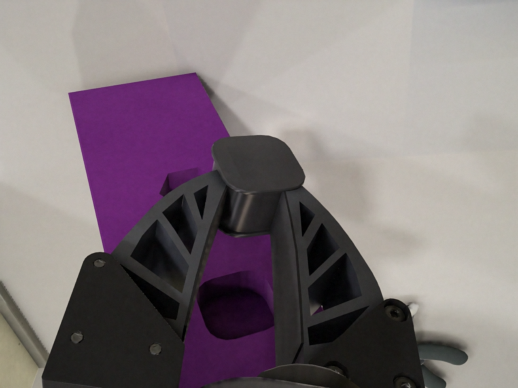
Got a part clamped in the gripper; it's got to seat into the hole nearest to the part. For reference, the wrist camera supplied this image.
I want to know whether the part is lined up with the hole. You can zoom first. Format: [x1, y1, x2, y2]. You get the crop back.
[80, 138, 330, 388]
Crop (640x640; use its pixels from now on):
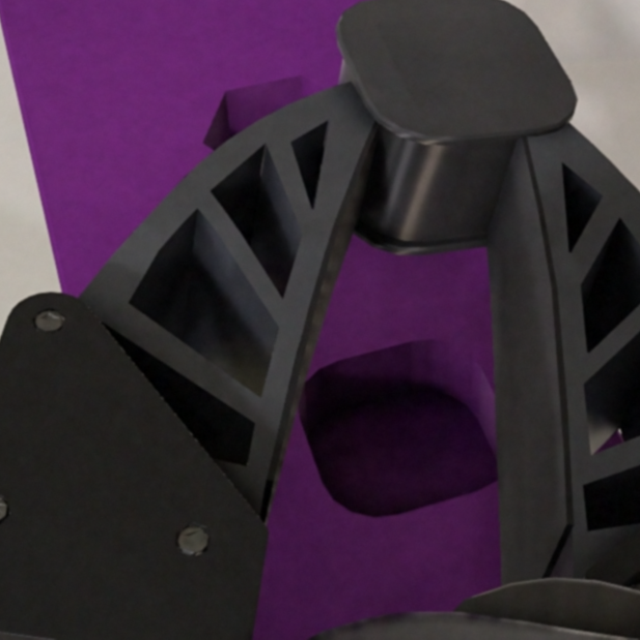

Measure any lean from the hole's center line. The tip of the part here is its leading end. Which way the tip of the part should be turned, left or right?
It should be turned to the right.

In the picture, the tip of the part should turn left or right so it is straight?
right

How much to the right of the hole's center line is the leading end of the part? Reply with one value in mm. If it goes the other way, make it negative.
2

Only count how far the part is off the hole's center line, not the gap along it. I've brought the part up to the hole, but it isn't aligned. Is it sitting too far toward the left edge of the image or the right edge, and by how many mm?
The right edge, 2 mm

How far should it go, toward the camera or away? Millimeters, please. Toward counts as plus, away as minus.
+13 mm

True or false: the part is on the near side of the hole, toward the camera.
False

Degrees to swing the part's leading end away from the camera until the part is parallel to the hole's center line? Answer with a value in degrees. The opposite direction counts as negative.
1

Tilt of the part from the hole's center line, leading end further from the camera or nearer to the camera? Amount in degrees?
1° nearer
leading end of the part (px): [425, 182]
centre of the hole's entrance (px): [404, 423]
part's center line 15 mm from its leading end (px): [447, 97]
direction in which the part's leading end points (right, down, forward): [-0.20, 0.73, 0.65]
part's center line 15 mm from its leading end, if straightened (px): [427, 97]
